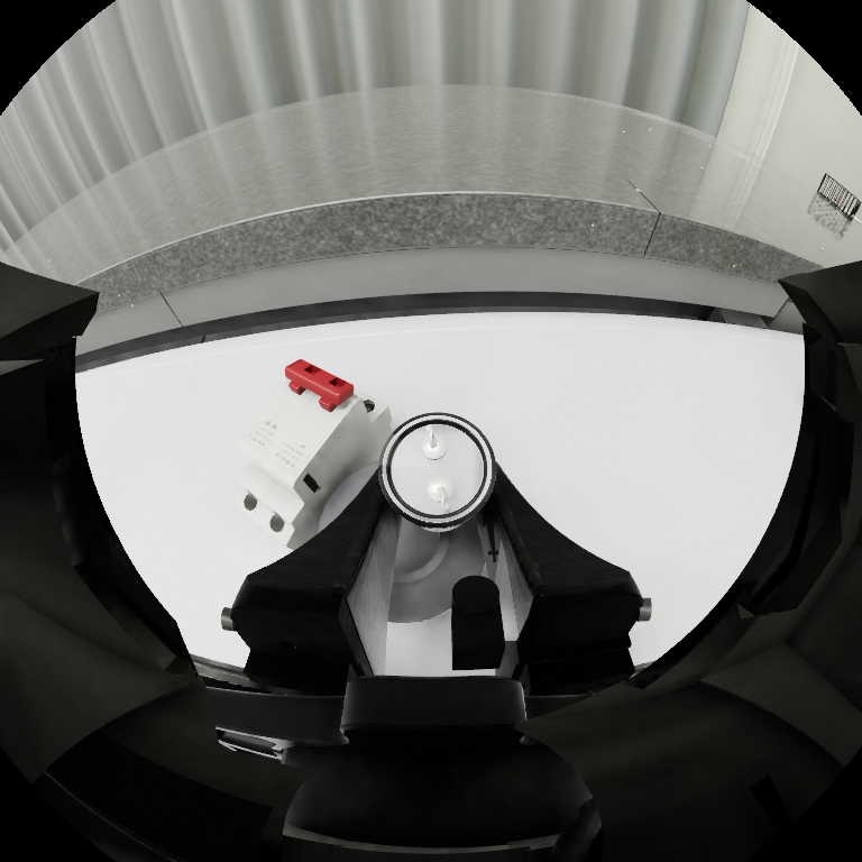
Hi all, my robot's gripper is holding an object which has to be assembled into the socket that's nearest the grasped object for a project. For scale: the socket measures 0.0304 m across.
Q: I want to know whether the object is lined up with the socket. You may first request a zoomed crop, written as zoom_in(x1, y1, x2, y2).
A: zoom_in(310, 290, 610, 590)
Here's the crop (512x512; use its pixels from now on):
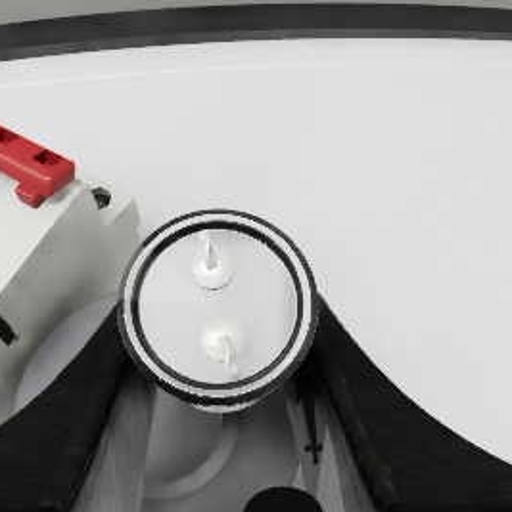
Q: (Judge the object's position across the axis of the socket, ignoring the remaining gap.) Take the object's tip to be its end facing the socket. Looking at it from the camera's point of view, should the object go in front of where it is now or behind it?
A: front
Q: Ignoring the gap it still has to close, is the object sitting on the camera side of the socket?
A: No
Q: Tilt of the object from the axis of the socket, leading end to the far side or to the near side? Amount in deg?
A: 12 degrees to the far side
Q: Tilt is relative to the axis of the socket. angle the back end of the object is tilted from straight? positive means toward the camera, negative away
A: +12°
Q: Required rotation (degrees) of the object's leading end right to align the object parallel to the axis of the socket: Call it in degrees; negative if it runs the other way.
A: -3
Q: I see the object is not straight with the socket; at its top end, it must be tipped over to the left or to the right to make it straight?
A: It must be tipped to the right.
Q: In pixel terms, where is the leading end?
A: [220, 344]
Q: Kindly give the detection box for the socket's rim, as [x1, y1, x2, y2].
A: [89, 355, 222, 483]
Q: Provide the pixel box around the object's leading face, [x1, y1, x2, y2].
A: [152, 279, 288, 411]
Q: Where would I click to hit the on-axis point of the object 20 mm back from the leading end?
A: [219, 329]
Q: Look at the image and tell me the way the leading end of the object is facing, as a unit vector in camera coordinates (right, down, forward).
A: [0.03, 0.29, 0.96]
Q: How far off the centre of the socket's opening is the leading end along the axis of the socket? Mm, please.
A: Hard to tell from nearly end-on: about 8 to 24 mm. A side view would help.
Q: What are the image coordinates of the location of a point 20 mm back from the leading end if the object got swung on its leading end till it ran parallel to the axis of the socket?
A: [218, 305]
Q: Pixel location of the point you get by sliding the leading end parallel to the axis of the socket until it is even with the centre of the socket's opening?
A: [221, 371]
